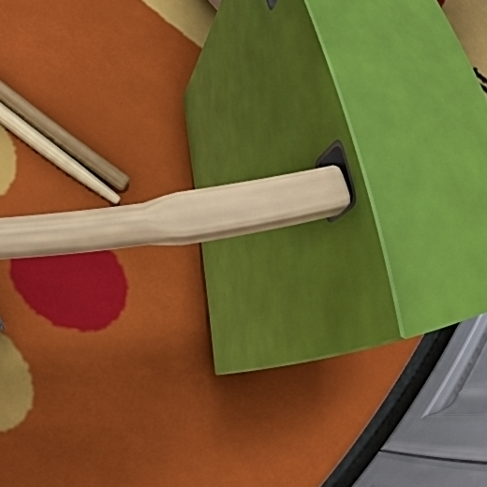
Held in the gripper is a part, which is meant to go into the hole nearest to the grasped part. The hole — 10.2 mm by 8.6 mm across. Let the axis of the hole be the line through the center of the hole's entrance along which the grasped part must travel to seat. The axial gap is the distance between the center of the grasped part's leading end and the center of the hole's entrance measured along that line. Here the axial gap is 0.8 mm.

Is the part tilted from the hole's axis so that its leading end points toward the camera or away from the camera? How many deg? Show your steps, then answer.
If it were straight, the part would be seen about 57° from end-on
It's seen about 64° from end-on
Its back end leans 64 - 57 = 7° away from the camera, so its leading end points toward the camera
Answer: 7° toward

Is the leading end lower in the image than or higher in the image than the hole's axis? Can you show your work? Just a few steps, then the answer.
Leading end at [341, 189], hole at [334, 181]
Gap along the axis ≈ 0.8 mm
Pushed straight in, it lands at [345, 188]
Its miss has a component of 7.8 px down in the image
Scale that way ≈ 6.2 px/mm
Offset = 7.8 / 6.2 = 1.3 mm
Answer: Lower

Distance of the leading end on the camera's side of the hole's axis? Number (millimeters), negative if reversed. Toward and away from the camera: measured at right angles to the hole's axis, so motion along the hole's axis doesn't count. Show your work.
Leading end at [341, 189], hole at [334, 181]
Gap along the axis ≈ 0.8 mm
Pushed straight in, it lands at [345, 188]
Its miss has a component of 11.1 px toward the camera
Scale that way ≈ 3.31 px/mm
Offset = 11.1 / 3.31 = 3.4 mm
Answer: 3.4

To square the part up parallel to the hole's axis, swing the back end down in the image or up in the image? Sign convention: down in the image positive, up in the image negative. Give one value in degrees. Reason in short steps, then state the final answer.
Leading end at [341, 189]
30 mm back along its center line: [152, 223]
If it were straight, that would be at [154, 196]
The difference has a component of 27.0 px down in the image
At about 7.02 px/mm, that's 27.0 / 7.02 = 3.8 mm
Its back end leans asin(3.8 / 30) = 7° that way, so its leading end points up in the image
Answer: -7

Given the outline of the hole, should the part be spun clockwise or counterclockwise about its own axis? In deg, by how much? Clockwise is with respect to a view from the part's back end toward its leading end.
1° clockwise

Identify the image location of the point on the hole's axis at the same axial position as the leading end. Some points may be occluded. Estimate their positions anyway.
[330, 182]
